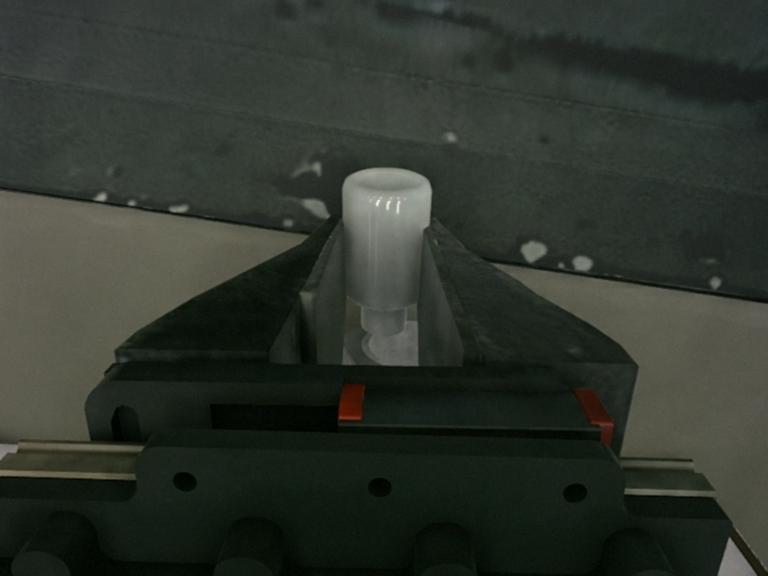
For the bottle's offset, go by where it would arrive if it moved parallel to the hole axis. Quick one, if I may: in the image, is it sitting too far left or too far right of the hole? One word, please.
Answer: left
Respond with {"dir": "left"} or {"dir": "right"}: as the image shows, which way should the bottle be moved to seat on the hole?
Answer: {"dir": "right"}
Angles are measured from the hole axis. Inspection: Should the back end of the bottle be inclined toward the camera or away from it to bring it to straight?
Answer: The back end should be inclined 6° away from the camera.
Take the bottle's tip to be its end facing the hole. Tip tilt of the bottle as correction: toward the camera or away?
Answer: As correction, the tip should be tilted 6° toward the camera.
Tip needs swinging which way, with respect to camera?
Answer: Toward the camera.
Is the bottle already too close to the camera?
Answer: Yes
